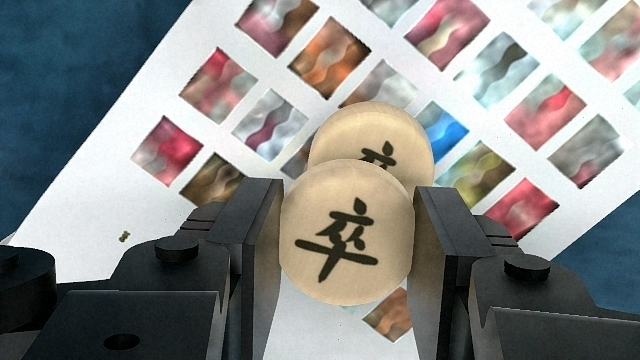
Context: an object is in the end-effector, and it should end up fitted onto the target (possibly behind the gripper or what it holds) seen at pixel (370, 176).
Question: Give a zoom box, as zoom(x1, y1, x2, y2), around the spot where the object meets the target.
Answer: zoom(160, 20, 490, 350)
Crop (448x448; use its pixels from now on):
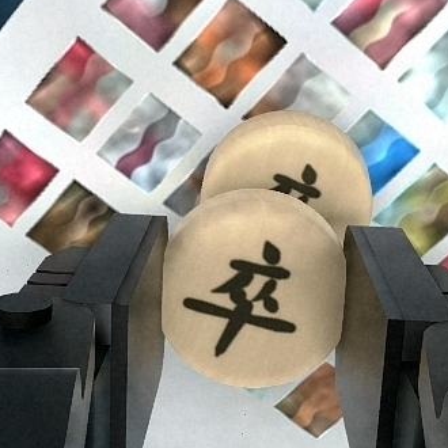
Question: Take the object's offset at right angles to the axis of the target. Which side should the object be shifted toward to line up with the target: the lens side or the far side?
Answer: the lens side
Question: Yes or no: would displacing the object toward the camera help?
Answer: Yes
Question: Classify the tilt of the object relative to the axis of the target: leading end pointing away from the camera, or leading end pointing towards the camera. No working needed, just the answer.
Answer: away
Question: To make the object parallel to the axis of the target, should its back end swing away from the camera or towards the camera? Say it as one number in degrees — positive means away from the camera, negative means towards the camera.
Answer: 10.1
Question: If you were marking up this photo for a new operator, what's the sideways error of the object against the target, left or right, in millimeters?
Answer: Left, 4.3 mm
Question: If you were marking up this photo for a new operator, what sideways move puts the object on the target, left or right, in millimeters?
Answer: Right, 4.3 mm
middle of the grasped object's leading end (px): (253, 275)
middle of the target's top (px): (285, 211)
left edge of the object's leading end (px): (161, 272)
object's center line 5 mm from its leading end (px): (253, 288)
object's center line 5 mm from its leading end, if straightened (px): (251, 294)
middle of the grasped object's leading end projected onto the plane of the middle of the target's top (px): (255, 237)
